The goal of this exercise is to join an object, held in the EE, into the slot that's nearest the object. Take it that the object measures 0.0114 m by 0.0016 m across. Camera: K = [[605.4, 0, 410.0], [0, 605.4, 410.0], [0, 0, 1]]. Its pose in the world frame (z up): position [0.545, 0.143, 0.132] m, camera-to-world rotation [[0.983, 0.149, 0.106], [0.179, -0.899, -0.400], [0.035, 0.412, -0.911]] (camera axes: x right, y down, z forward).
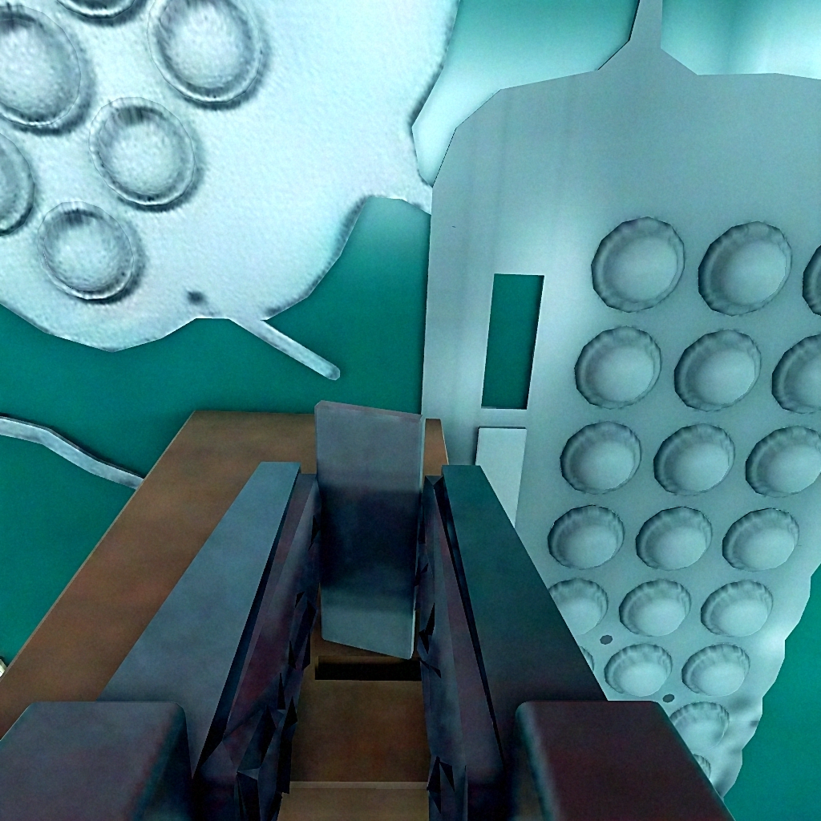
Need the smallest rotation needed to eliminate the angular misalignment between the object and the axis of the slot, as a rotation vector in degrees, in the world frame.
[-1, 0, -1]

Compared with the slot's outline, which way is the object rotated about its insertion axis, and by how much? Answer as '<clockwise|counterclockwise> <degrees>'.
clockwise 16

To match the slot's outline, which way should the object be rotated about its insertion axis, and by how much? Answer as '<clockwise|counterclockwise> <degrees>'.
counterclockwise 16

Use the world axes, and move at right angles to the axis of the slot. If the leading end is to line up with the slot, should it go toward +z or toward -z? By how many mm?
1.0 mm +z

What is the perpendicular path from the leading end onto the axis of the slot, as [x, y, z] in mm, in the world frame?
[0.3, 0.0, 1.0]

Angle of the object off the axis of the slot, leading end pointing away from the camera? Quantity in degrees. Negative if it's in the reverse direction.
1

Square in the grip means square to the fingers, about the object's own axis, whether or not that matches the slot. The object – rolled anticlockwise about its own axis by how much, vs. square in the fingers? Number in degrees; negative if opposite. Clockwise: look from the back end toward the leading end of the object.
-17

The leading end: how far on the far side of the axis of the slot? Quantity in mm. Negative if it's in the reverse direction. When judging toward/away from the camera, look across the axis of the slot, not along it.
1.0

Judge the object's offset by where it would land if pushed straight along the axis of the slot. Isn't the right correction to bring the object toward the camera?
Yes
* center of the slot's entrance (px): (368, 668)
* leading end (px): (367, 645)
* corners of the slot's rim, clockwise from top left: (315, 655), (422, 657), (424, 681), (311, 679)
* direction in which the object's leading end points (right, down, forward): [-0.04, 0.91, 0.42]
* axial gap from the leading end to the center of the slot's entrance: 2.6 mm
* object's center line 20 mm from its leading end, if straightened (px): (370, 508)
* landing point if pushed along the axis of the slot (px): (366, 661)
